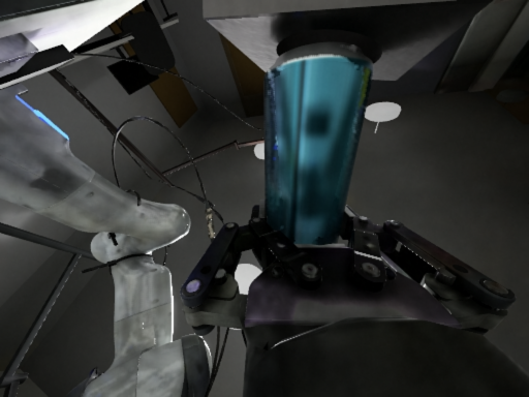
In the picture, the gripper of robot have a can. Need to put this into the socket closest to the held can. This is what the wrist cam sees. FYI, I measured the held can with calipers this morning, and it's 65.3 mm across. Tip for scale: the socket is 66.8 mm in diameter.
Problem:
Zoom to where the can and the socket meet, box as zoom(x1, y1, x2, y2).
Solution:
zoom(150, 0, 470, 320)
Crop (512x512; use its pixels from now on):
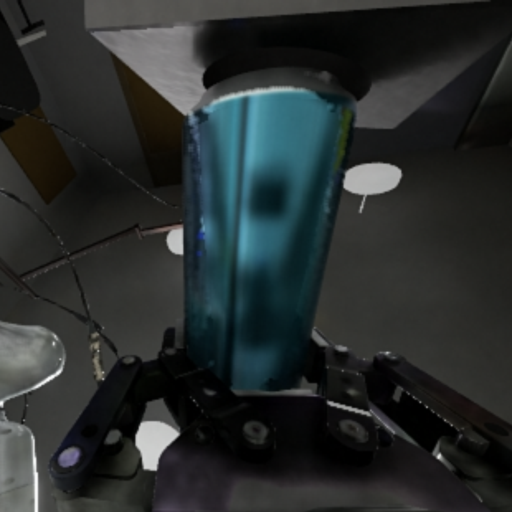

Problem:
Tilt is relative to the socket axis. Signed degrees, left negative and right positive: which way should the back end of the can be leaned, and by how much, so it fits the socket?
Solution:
-8°

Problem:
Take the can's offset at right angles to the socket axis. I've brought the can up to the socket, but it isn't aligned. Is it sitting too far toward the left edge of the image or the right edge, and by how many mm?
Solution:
The left edge, 5.1 mm

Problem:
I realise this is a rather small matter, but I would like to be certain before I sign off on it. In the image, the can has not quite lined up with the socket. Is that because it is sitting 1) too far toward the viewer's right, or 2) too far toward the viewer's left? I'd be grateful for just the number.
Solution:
2

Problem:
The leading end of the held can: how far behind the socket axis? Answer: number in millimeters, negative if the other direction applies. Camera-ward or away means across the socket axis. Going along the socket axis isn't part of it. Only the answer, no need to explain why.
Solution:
-14.6

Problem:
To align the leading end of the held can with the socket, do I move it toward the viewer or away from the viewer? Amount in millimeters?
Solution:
Away, 14.6 mm

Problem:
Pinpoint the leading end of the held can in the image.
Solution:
[265, 98]

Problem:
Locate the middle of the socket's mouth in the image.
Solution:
[280, 90]

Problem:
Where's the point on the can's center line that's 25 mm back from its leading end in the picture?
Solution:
[258, 171]

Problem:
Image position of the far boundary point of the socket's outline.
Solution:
[273, 114]

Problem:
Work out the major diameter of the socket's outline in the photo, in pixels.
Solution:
169 px

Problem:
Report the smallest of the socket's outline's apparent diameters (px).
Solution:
68 px

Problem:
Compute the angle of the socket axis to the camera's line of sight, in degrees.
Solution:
73°

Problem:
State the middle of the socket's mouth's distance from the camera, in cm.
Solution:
15.1 cm

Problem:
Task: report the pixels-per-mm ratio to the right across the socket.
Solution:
2.4

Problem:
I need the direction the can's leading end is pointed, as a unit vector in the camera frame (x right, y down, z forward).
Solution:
[-0.01, -0.92, -0.40]

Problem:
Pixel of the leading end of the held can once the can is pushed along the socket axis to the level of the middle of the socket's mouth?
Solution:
[270, 73]

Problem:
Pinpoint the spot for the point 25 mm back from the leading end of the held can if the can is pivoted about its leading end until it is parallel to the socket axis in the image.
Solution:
[250, 171]
